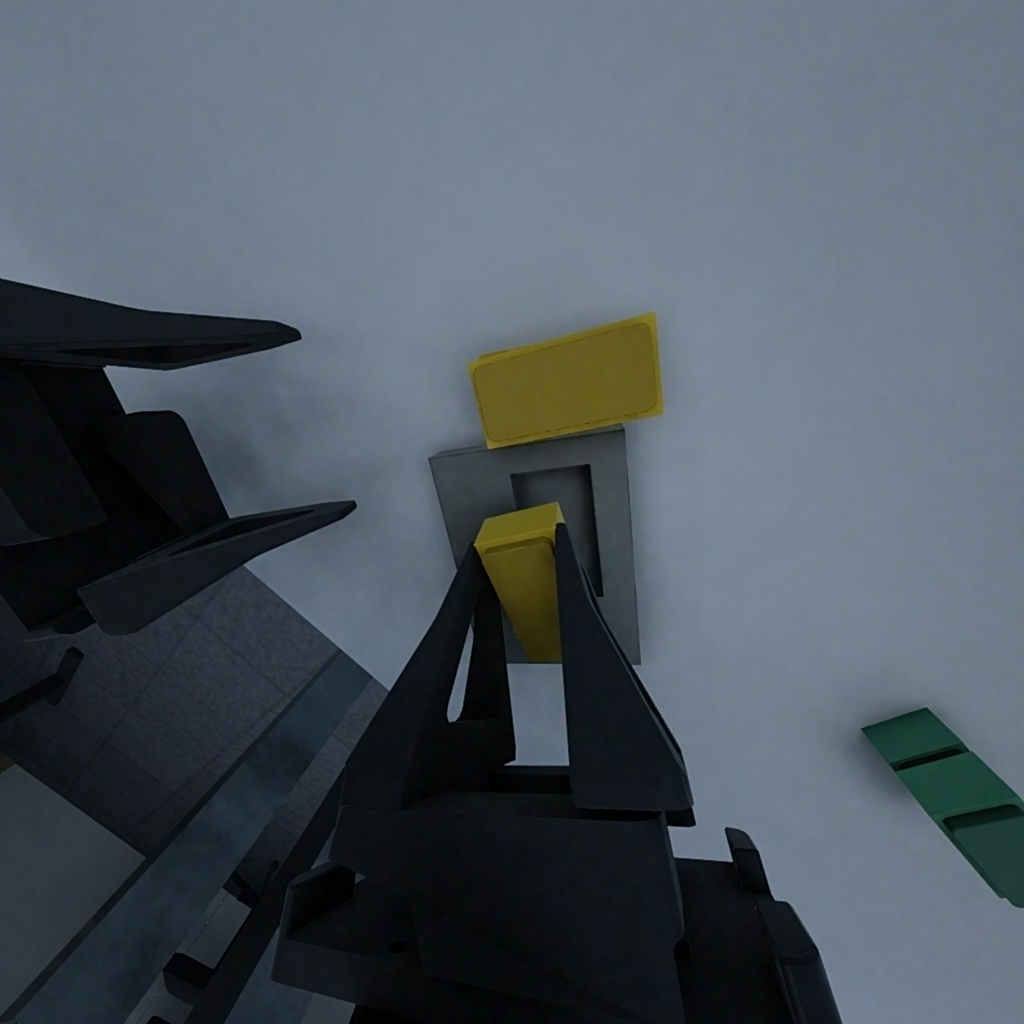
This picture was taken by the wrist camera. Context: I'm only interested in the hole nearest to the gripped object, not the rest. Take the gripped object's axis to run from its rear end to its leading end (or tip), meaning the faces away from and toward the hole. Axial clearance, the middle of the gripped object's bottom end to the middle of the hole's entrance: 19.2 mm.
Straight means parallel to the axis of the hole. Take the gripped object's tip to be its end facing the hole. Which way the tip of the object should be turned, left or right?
It should be turned to the right.
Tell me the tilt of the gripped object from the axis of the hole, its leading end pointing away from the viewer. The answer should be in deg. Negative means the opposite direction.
-8
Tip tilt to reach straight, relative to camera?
8° away from the camera.
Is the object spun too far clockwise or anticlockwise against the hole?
anticlockwise
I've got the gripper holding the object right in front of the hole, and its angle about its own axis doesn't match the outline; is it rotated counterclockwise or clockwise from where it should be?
It's rotated 8° counterclockwise from where it should be.
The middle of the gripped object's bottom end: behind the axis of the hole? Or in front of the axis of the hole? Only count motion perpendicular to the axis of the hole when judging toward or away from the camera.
behind
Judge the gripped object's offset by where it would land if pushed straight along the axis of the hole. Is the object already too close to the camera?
No
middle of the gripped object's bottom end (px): (543, 571)
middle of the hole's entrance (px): (558, 537)
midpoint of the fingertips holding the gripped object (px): (520, 538)
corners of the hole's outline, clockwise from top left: (509, 473), (590, 463), (603, 596), (532, 599)
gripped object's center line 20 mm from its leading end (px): (539, 603)
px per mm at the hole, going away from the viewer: 1.9
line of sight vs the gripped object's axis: 39°
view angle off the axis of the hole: 25°
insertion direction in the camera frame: [0.20, -0.35, 0.92]
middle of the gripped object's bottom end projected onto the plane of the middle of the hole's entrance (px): (548, 551)
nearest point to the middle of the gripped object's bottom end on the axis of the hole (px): (555, 556)
